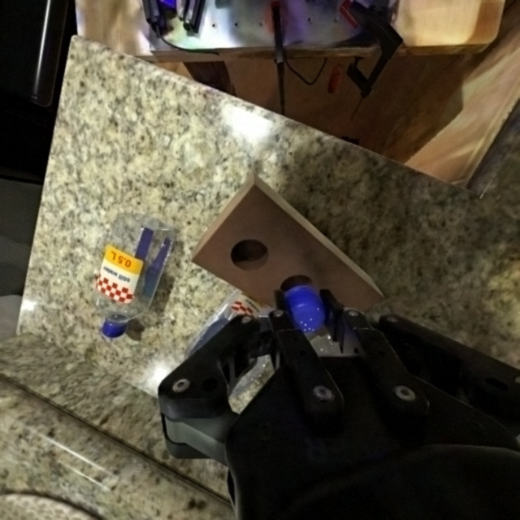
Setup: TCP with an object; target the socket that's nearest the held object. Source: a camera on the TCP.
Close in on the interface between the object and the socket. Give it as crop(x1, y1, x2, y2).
crop(240, 210, 380, 350)
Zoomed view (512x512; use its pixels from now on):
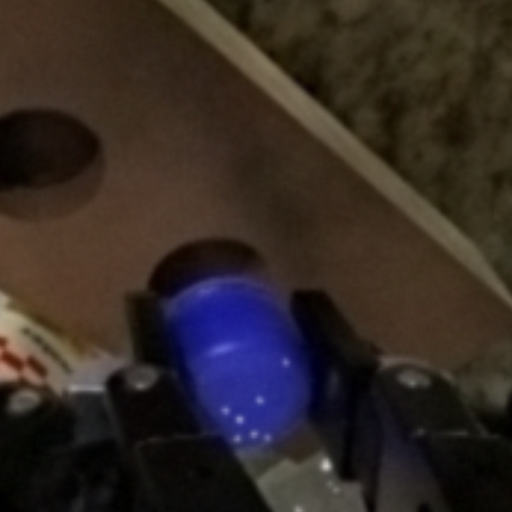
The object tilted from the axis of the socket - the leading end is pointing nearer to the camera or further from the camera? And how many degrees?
8° further
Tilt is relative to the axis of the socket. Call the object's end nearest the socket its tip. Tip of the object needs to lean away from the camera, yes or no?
No
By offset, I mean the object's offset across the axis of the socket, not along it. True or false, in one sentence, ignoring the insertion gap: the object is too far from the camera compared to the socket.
False, it is not too far from the camera.
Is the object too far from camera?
No
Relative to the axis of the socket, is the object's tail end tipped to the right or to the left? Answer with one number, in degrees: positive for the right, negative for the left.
0
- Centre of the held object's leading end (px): (220,328)
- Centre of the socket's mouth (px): (208,285)
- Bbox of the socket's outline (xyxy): [147, 237, 269, 327]
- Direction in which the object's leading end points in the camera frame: [0.00, -0.46, 0.89]
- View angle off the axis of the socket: 45°
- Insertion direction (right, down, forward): [-0.04, -0.58, 0.81]
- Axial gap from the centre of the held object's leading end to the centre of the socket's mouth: 30.2 mm
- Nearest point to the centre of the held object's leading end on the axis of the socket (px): (232,375)
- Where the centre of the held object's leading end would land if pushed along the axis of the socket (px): (197,240)
